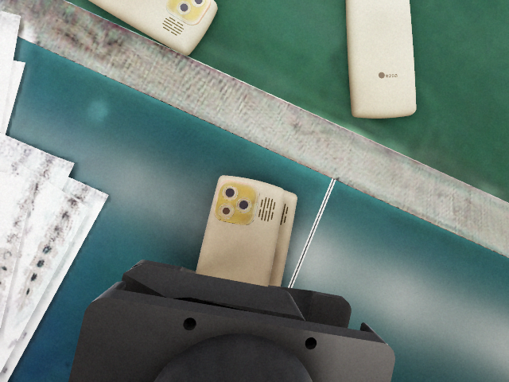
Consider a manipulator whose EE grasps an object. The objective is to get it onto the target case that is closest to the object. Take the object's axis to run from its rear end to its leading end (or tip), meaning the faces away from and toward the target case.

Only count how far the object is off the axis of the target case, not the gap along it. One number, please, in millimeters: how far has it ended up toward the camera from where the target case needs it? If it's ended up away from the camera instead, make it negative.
+2.2 mm
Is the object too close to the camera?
Yes.
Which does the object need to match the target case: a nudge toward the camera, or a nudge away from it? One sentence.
It needs a nudge away from the camera.
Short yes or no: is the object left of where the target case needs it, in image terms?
Yes
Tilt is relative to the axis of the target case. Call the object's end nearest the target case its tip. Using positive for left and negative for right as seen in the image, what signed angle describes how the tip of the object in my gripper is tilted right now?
4°
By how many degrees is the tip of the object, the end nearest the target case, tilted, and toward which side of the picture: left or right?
4° to the left
